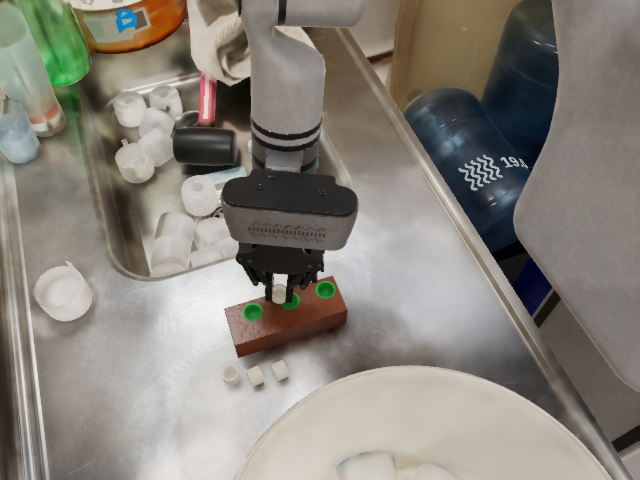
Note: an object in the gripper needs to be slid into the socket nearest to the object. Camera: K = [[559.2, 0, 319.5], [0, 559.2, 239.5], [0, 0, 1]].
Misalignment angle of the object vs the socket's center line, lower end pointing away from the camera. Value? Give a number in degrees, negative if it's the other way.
+10
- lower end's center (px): [279, 296]
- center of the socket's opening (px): [289, 300]
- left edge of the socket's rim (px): [280, 301]
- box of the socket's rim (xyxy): [281, 293, 298, 308]
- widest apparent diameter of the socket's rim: 17 px
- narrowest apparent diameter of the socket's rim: 15 px
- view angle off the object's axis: 19°
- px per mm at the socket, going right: 0.9
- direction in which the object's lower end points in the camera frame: [-0.06, 0.42, 0.91]
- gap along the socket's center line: 10 mm
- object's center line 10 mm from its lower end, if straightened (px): [278, 291]
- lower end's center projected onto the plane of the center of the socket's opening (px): [279, 300]
